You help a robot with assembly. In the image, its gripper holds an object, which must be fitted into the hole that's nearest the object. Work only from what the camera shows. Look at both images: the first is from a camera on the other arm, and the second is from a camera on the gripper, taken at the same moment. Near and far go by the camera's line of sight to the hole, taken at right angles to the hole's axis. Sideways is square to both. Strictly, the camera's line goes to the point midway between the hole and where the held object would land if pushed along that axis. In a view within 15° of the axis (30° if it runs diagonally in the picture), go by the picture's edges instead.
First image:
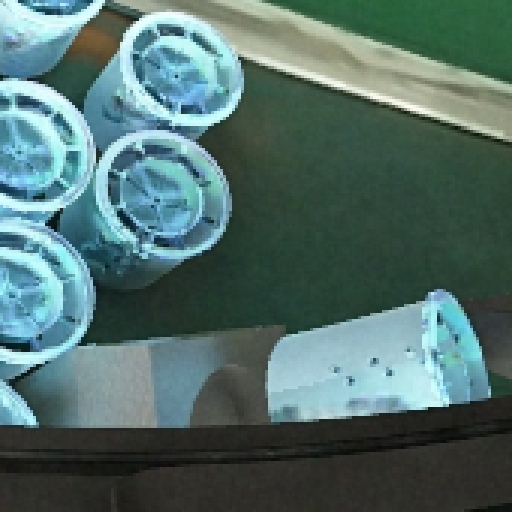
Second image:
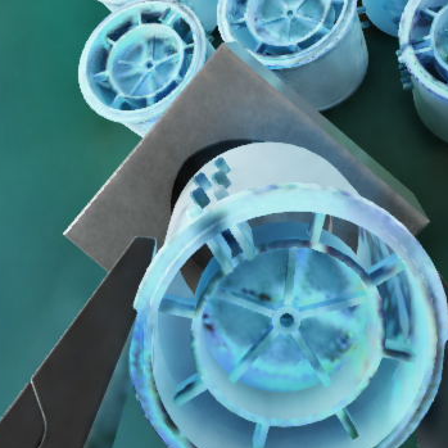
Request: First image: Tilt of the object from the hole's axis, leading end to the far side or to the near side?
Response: near side
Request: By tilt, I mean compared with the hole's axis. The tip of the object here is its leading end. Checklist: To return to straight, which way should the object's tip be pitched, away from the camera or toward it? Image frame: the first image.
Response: The tip should be pitched 5° away from the camera.
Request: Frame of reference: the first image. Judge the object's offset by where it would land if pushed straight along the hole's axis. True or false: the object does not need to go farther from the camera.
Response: True
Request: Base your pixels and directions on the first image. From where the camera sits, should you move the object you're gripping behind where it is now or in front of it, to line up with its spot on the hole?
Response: In front
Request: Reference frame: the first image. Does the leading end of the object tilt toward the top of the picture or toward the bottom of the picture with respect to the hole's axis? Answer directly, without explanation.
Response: down
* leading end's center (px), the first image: (303, 406)
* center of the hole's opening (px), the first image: (235, 438)
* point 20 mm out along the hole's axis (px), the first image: (287, 437)
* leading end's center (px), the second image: (267, 237)
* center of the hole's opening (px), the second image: (243, 225)
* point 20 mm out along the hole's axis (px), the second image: (234, 249)
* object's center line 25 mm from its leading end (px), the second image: (276, 276)
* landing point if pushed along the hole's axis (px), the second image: (274, 209)
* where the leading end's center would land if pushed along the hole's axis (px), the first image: (238, 409)
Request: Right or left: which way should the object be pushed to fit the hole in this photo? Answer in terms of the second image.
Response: It should be pushed to the left.
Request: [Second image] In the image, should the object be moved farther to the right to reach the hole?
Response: No
